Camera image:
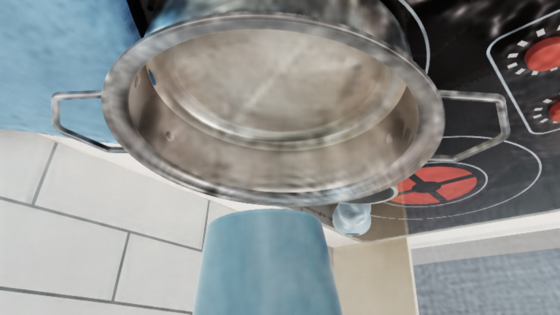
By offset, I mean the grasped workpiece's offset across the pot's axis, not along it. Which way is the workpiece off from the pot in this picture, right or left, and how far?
Right, 1 mm

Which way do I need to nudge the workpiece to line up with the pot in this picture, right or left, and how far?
Left, 1 mm

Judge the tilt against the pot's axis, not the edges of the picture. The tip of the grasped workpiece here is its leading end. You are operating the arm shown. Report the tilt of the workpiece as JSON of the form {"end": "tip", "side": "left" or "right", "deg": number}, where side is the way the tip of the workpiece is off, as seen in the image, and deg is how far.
{"end": "tip", "side": "left", "deg": 6}

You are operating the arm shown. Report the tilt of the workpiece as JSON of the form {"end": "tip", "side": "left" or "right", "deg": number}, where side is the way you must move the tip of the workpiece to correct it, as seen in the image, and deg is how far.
{"end": "tip", "side": "right", "deg": 6}
